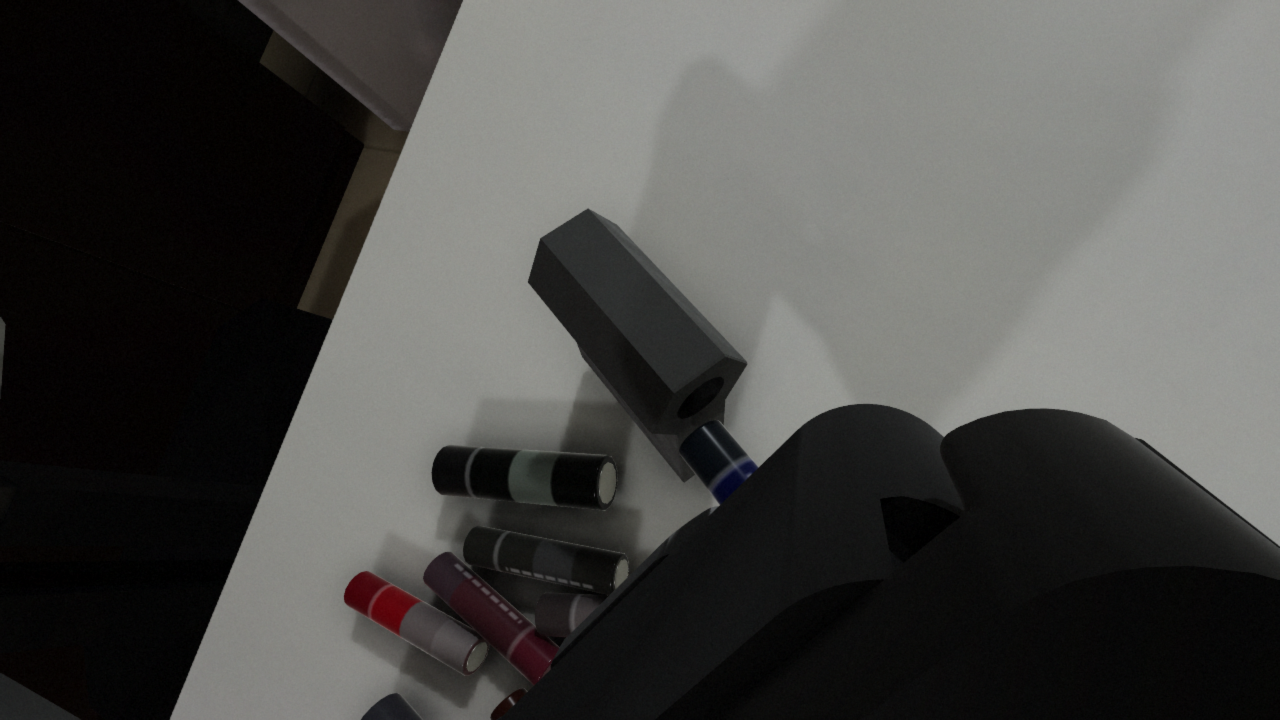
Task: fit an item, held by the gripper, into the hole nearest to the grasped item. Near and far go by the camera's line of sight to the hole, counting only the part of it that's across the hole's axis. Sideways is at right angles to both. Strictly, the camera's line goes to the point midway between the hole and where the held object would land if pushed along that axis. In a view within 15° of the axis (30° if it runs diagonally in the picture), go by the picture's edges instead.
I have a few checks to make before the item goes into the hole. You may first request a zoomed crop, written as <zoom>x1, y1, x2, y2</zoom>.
<zoom>610, 320, 800, 510</zoom>
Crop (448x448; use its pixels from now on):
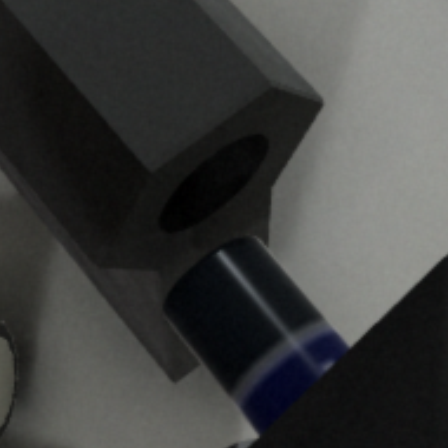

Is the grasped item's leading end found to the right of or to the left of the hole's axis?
Left

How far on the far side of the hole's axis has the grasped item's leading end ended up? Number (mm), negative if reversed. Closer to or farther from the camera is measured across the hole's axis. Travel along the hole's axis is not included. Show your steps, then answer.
Leading end at (201, 265), hole at (214, 184)
Gap along the axis ≈ 3.1 mm
Pushed straight in, it lands at (178, 238)
Its miss has a component of 18.0 px to the far side
Scale that way ≈ 3.88 px/mm
Offset = 18.0 / 3.88 = 4.6 mm
So: 4.6

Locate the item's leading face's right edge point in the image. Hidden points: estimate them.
(248, 225)

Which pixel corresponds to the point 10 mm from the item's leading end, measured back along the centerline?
(276, 356)

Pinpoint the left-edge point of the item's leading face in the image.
(154, 304)

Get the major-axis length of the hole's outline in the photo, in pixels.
139 px

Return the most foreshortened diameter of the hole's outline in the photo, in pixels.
46 px

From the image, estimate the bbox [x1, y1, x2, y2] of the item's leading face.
[153, 224, 249, 305]

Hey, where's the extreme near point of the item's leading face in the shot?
(188, 251)

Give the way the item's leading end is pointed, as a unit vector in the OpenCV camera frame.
[-0.58, -0.70, 0.42]

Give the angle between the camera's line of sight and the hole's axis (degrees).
71°

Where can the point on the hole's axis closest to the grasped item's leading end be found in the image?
(238, 211)
